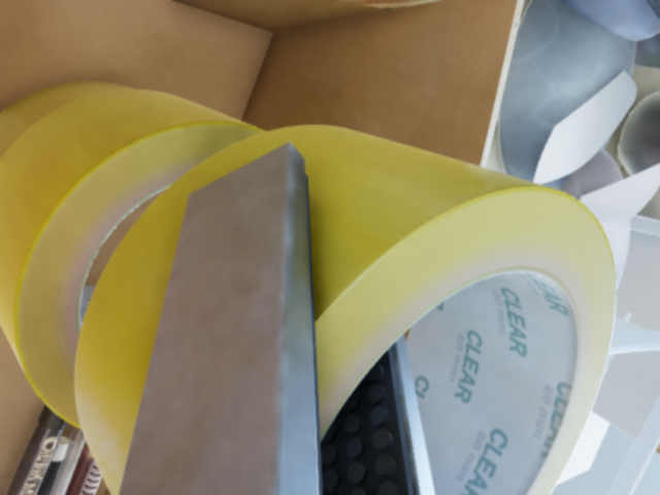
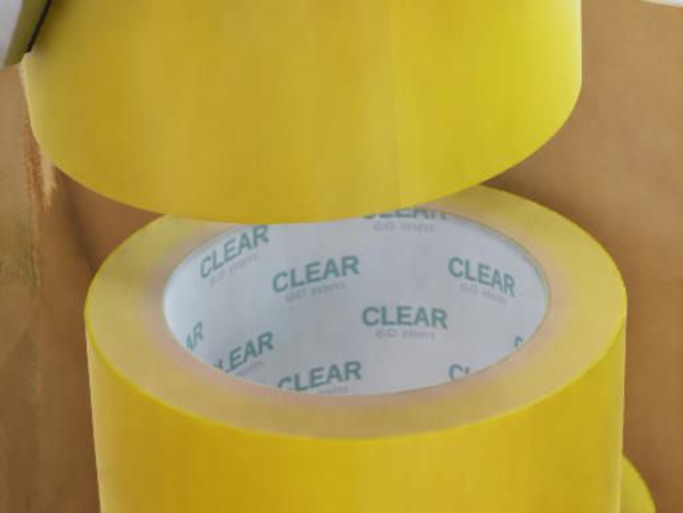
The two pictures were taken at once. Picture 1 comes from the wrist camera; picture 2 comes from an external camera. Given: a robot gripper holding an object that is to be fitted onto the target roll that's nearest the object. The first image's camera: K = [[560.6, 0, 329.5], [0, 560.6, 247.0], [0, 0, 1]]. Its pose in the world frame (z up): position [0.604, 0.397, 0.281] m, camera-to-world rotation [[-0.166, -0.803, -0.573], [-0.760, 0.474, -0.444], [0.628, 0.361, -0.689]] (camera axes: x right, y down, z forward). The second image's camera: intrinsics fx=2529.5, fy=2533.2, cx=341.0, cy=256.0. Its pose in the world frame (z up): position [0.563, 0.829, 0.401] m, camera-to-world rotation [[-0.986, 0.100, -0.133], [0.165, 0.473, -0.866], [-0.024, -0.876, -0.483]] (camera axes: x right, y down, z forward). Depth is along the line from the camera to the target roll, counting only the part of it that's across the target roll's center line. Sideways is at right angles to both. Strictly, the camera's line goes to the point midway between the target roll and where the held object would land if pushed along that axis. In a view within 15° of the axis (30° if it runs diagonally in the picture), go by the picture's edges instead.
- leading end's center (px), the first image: [293, 332]
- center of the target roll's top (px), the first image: [205, 292]
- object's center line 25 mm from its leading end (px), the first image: [348, 376]
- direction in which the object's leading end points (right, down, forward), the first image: [-0.60, -0.33, 0.73]
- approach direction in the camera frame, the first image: [-0.63, -0.36, 0.69]
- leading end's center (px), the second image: [305, 85]
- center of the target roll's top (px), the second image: [354, 293]
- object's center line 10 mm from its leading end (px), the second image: [301, 43]
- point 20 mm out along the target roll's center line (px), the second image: [353, 212]
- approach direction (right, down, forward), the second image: [0.02, 0.88, 0.48]
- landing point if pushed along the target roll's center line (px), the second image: [311, 286]
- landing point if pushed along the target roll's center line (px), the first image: [210, 266]
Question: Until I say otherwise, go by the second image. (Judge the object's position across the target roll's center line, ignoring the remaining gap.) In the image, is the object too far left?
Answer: Yes
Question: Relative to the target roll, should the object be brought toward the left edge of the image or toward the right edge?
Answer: It should be brought toward the right edge.
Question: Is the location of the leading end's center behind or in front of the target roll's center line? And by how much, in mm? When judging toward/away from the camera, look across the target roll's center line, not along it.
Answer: 3.6 mm behind
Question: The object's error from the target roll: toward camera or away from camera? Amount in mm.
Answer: Away from camera, 3.6 mm.
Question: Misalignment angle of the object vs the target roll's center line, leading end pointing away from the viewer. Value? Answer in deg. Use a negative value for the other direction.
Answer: 2
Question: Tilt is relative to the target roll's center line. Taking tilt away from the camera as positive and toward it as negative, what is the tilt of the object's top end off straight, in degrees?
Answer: -2°
